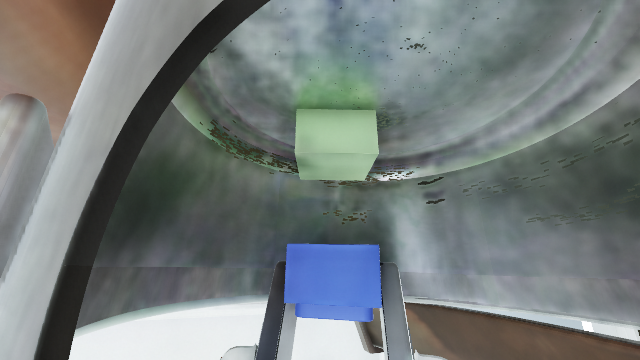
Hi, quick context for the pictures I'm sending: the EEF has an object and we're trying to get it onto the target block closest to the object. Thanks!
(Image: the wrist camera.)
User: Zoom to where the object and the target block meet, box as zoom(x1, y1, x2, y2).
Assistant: zoom(200, 90, 430, 320)
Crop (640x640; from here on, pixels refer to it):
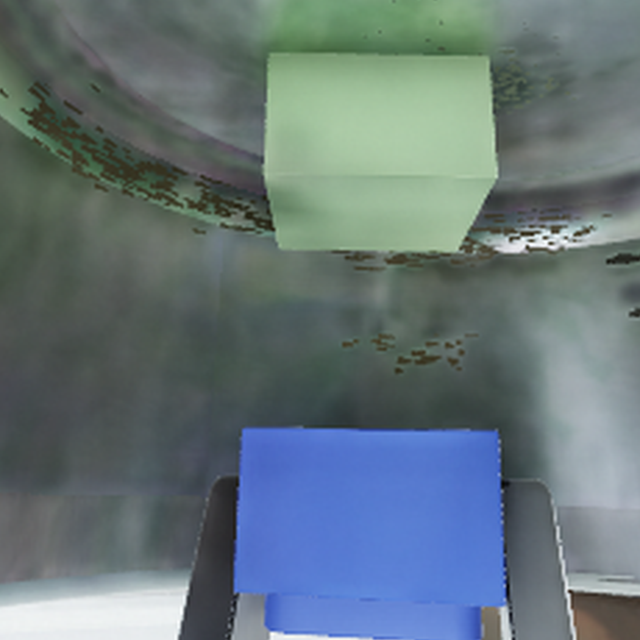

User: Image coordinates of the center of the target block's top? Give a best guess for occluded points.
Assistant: [373, 219]

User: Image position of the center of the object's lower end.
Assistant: [380, 433]

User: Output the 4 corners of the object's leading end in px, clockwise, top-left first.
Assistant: [241, 427], [498, 430], [490, 438], [297, 435]

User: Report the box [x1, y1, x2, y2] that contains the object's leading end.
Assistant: [241, 427, 498, 438]

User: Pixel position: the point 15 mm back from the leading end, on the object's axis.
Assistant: [380, 546]

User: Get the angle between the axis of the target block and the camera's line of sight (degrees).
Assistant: 68

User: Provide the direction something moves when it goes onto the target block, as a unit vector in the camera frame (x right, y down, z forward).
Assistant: [0.01, -0.94, 0.33]

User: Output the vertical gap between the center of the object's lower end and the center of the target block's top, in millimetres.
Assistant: 32.1

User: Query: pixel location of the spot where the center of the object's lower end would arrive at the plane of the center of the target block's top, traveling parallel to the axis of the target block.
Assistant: [378, 223]

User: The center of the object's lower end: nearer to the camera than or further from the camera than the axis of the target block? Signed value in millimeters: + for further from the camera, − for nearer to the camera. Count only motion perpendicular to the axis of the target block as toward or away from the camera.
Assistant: 1.9

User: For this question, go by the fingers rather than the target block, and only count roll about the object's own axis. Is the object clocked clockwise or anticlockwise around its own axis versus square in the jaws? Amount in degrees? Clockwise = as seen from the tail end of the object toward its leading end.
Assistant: 2 degrees anticlockwise

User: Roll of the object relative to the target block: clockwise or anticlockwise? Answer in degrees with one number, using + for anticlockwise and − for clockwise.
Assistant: 11

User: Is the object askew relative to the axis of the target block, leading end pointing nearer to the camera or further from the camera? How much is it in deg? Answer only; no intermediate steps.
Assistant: 3 degrees nearer

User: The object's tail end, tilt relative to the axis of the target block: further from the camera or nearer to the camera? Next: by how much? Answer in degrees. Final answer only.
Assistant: 3 degrees further
